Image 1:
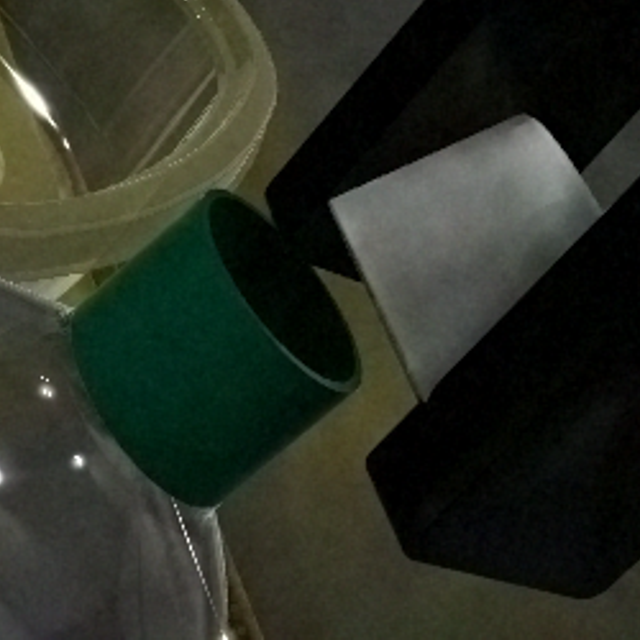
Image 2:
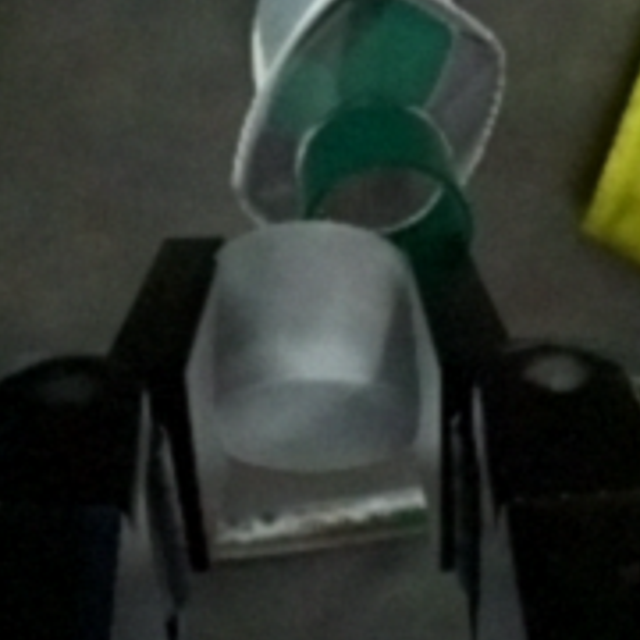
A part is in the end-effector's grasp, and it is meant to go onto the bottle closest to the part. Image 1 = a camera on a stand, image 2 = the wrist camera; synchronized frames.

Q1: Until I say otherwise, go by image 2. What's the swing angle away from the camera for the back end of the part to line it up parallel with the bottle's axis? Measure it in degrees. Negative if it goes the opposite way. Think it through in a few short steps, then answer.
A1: If it were straight, the part would be seen about 33° from end-on
It's seen about 56° from end-on
Its back end leans 56 - 33 = 23° farther from the camera, so its leading end points closer to the camera
So: -23
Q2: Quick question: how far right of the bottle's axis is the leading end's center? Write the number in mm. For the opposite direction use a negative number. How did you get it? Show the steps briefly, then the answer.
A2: Leading end at (308, 281), bottle at (387, 235)
Gap along the axis ≈ 6.5 mm
Pushed straight on, it lands at (307, 252)
Its miss has a component of 81.6 px left
Scale that way ≈ 8.56 px/mm
Offset = 81.6 / 8.56 = 9.5 mm
So: -9.5
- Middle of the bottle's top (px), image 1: (281, 285)
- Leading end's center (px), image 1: (390, 337)
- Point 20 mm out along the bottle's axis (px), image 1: (450, 141)
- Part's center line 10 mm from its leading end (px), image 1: (500, 286)
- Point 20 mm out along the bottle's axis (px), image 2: (406, 334)
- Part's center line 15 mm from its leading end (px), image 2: (314, 399)
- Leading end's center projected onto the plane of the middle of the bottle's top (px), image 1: (332, 385)
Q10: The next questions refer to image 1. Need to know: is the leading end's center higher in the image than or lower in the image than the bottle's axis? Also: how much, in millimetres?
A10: Lower, 8.5 mm
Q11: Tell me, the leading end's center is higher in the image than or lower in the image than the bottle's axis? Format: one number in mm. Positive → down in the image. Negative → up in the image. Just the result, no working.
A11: +8.5
